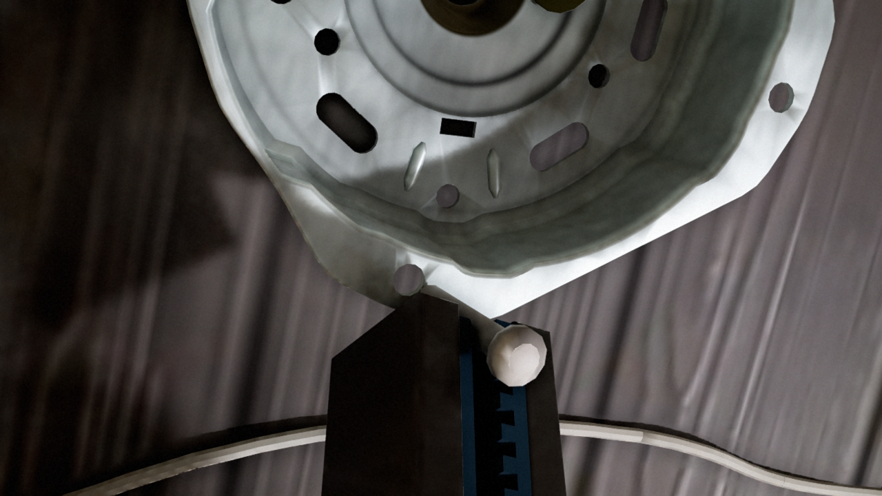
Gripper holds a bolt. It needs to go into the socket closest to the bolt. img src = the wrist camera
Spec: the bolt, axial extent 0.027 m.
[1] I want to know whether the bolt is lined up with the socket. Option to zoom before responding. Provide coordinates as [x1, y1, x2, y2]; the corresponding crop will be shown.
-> [360, 210, 560, 410]
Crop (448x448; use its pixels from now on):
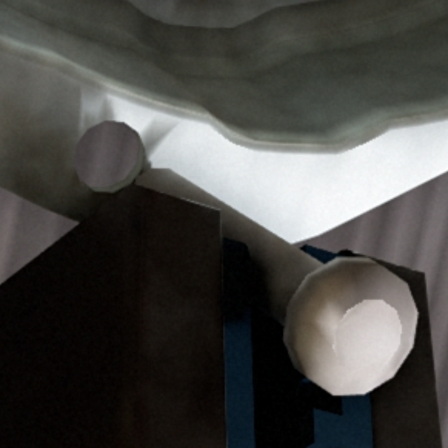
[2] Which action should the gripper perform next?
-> Swing the bolt's back end 5° to the left, pivoting on its leading end. Move the bolt 2.4 mm to the left and 2.4 mm toward the top of the picture. Then slide it straight in.
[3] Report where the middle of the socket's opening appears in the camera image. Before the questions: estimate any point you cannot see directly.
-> (108, 156)
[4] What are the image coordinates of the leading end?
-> (152, 196)
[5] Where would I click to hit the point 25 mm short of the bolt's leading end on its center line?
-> (344, 322)
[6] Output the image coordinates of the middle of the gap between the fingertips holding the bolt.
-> (175, 318)
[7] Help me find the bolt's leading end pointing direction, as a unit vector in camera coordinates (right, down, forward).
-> [-0.42, -0.23, 0.88]
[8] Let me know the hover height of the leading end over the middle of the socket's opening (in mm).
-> 1.7 mm
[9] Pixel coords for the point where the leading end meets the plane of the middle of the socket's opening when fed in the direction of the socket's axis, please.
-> (144, 189)
